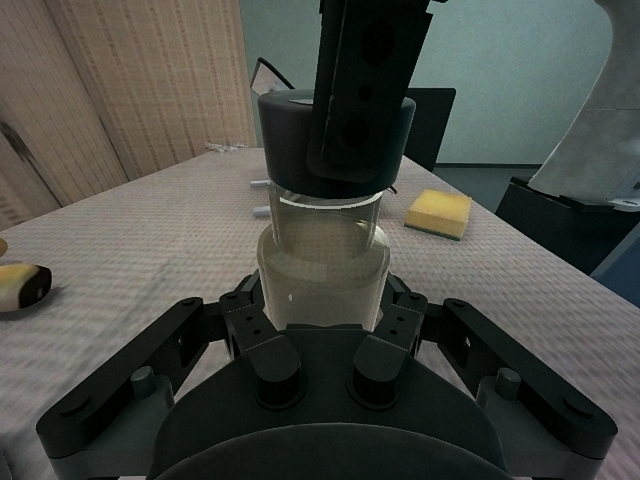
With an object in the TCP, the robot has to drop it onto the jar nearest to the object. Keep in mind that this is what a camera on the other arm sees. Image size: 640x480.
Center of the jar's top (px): (324, 185)
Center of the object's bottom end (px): (331, 168)
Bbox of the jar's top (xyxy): [267, 170, 383, 209]
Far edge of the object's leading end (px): (331, 148)
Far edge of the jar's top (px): (325, 170)
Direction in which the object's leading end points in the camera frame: [-0.02, 0.76, 0.65]
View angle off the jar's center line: 72 degrees
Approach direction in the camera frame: [-0.01, 0.84, 0.54]
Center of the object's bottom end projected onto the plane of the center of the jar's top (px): (331, 185)
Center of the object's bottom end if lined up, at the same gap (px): (325, 168)
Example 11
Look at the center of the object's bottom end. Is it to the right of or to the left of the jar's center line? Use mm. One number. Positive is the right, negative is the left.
3.0
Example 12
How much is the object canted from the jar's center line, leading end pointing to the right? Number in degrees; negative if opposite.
-1
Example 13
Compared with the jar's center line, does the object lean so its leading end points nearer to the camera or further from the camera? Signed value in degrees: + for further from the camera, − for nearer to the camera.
8
